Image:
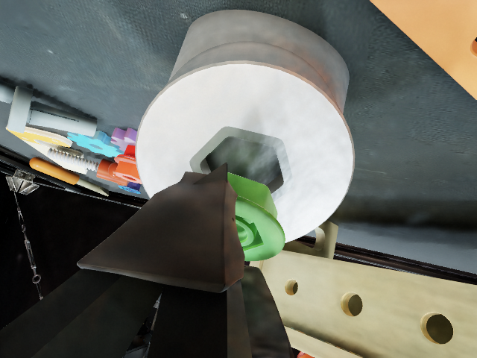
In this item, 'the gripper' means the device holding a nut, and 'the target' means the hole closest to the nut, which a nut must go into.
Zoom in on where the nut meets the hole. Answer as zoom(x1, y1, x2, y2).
zoom(150, 80, 340, 270)
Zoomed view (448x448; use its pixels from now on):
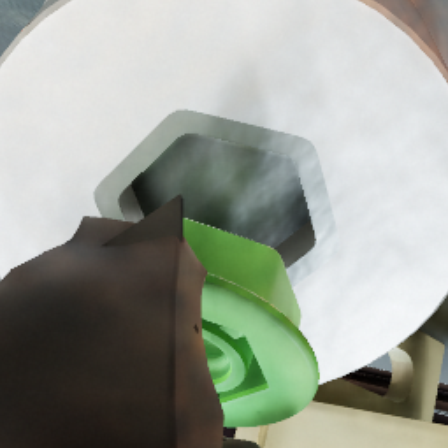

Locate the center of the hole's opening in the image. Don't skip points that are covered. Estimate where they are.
(217, 221)

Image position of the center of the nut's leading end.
(207, 283)

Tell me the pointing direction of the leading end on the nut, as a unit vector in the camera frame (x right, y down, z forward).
[0.26, -0.73, 0.63]

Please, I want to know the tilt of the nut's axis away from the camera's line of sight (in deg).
54°

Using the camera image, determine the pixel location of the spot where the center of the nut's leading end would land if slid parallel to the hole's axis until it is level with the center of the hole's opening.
(211, 258)

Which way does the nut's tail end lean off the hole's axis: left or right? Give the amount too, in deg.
left, 9°

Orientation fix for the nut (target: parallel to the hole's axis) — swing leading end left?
yes

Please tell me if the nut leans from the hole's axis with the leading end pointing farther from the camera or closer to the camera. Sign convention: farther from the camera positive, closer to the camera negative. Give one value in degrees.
-15

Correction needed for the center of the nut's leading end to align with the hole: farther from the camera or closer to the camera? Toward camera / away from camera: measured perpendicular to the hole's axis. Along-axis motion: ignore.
closer

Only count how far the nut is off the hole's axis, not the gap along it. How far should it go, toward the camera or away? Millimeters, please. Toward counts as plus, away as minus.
+6 mm
